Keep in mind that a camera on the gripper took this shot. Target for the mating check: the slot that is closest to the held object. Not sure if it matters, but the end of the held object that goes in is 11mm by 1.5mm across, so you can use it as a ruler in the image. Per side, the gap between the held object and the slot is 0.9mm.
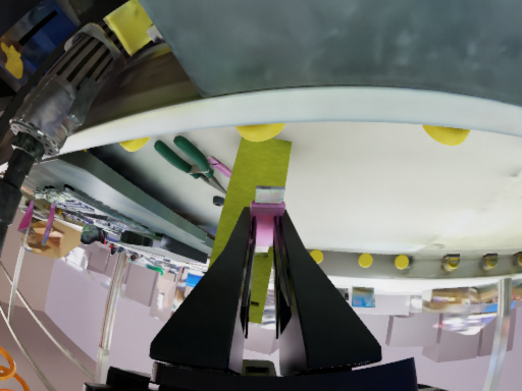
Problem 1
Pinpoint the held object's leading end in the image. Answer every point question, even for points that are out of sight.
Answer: (260, 251)

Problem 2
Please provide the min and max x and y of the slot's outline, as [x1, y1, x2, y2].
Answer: [251, 251, 268, 257]

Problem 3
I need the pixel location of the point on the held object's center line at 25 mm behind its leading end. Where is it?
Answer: (261, 243)

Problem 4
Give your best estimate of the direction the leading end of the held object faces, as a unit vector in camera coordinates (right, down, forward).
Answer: [-0.04, 0.44, 0.90]

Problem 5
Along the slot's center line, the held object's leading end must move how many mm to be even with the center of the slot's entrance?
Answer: Can't tell exactly from nearly end-on: about 0 to 20 mm. A side view would settle it.

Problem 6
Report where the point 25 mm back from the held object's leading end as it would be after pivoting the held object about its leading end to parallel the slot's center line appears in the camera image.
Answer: (262, 245)

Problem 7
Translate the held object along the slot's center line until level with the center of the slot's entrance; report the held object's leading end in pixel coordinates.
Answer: (260, 252)

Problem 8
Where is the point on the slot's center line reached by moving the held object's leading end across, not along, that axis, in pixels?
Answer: (260, 253)

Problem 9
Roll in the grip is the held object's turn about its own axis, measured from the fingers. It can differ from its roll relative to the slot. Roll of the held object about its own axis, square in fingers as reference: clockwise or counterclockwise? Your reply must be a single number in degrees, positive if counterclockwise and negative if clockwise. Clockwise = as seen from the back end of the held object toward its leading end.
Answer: 1

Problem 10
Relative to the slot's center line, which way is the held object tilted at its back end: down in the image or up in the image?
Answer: Up

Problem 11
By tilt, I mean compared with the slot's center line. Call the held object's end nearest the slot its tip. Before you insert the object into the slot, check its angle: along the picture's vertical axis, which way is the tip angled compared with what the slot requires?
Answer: Down

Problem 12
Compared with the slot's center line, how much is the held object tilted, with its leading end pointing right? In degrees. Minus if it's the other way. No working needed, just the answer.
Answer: 1

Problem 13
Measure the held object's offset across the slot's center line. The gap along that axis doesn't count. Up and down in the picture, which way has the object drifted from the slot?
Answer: Up

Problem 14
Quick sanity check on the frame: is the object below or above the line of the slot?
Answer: Above
